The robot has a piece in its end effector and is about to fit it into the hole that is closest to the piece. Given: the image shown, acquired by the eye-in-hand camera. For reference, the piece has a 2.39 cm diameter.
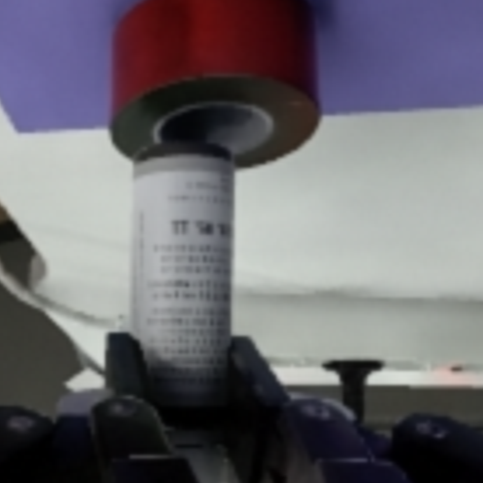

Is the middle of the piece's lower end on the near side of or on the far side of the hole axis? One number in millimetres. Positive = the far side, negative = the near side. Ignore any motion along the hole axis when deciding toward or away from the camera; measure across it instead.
-11
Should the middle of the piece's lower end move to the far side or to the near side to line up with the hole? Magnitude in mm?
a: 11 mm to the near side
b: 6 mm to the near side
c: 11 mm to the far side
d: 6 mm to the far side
c
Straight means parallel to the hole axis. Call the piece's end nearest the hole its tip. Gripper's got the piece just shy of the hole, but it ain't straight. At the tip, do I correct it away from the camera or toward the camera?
Away
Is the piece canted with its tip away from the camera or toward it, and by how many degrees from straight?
Tip toward the camera, 10°
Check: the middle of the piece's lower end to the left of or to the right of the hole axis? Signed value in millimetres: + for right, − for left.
-7
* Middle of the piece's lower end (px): (183, 153)
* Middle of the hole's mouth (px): (212, 132)
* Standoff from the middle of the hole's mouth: 10 mm
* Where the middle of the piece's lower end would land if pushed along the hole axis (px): (184, 111)
